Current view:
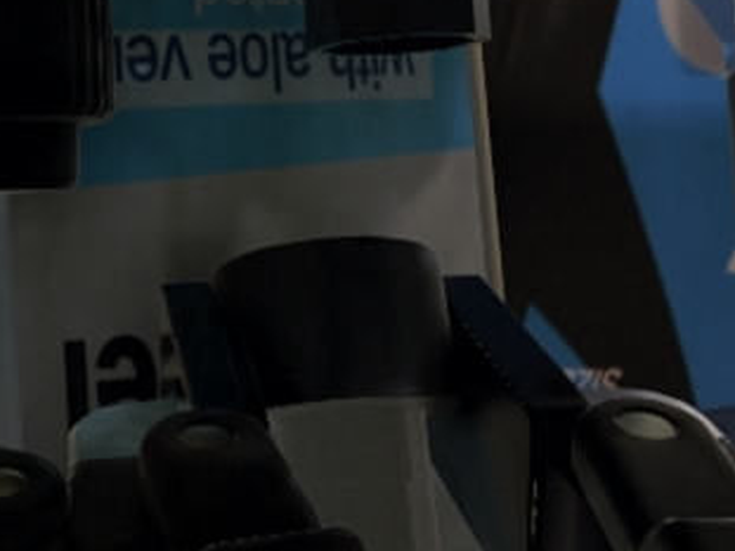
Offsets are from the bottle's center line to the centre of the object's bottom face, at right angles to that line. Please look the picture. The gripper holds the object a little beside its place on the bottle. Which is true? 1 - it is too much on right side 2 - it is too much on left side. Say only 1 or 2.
2
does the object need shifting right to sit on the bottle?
yes
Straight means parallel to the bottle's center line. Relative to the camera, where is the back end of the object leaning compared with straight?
Toward the camera
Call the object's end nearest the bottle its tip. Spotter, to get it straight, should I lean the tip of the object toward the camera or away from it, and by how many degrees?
Toward the camera, 16°
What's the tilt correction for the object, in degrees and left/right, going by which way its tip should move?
4° right
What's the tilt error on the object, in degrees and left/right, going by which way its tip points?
4° left
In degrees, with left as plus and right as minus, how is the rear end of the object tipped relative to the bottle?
-4°
